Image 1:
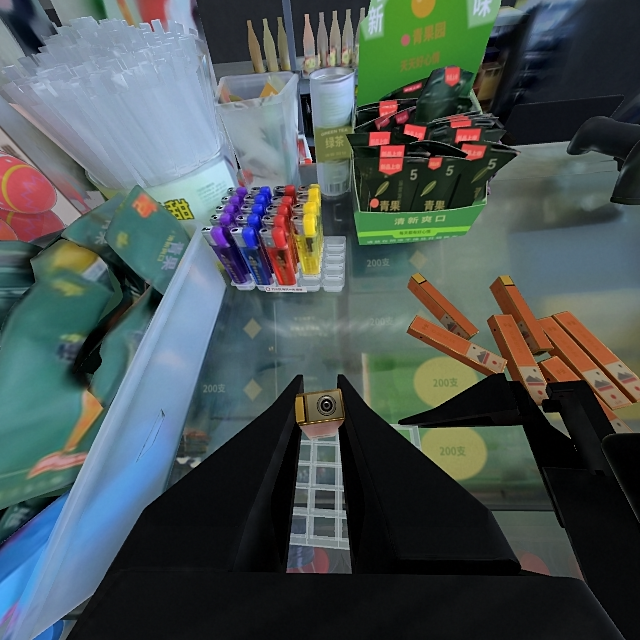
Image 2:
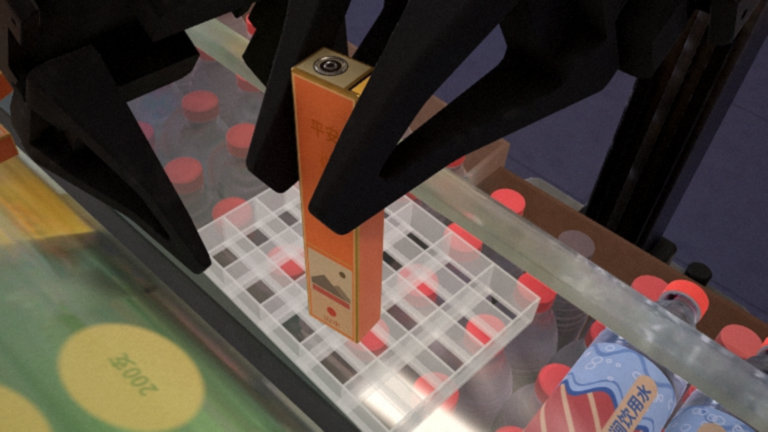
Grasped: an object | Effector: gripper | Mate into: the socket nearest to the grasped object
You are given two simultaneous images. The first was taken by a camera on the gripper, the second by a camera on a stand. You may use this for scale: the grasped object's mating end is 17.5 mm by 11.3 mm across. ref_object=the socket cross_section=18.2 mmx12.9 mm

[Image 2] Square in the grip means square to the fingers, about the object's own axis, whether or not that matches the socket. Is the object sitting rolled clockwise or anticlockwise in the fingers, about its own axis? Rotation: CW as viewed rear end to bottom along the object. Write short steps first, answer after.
Across its bottom, its midline runs from (320, 302) to (369, 332)
Square in the fingers, that would run from (323, 300) to (367, 334)
So it's rolled about 8° anticlockwise
Answer: Anticlockwise

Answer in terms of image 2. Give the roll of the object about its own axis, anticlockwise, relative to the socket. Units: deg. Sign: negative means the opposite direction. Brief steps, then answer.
Across its bottom, its midline runs from (320, 302) to (369, 332)
Matched to the socket, that would run from (323, 299) to (366, 335)
So it's rolled about 9° anticlockwise
Answer: 9

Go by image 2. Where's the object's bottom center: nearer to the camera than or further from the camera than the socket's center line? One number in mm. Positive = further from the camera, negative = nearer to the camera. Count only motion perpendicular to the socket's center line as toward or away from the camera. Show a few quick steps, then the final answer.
Bottom at (344, 317), socket at (338, 351)
Gap along the axis ≈ 20.1 mm
Pushed straight in, it lands at (342, 355)
Its miss has a component of 4.6 px nearer to the camera
Scale that way ≈ 2.85 px/mm
Offset = 4.6 / 2.85 = 1.6 mm
Answer: -1.6

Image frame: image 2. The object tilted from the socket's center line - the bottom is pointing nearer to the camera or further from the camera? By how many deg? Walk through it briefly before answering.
If it were straight, the object would be seen about 35° from end-on
It's seen about 38° from end-on
Its rear end leans 38 - 35 = 3° further from the camera, so its bottom points nearer to the camera
Answer: 3° nearer

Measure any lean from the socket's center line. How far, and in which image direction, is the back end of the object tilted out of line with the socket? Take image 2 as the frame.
2° to the left

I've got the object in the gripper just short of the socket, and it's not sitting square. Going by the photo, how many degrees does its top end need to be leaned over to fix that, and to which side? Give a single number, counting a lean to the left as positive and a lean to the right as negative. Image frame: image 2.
-2°
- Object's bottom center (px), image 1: (321, 428)
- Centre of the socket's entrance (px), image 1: (325, 432)
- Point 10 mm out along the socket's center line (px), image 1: (325, 430)
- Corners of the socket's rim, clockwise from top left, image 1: (314, 422), (337, 423), (338, 442), (313, 441)
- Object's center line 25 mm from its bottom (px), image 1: (321, 424)
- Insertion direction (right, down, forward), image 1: [0.07, 0.52, 0.85]
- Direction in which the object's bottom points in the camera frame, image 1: [0.01, 0.52, 0.86]
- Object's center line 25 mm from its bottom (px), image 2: (343, 256)
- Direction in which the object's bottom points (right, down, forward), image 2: [-0.03, 0.72, 0.70]
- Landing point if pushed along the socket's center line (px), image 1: (323, 431)
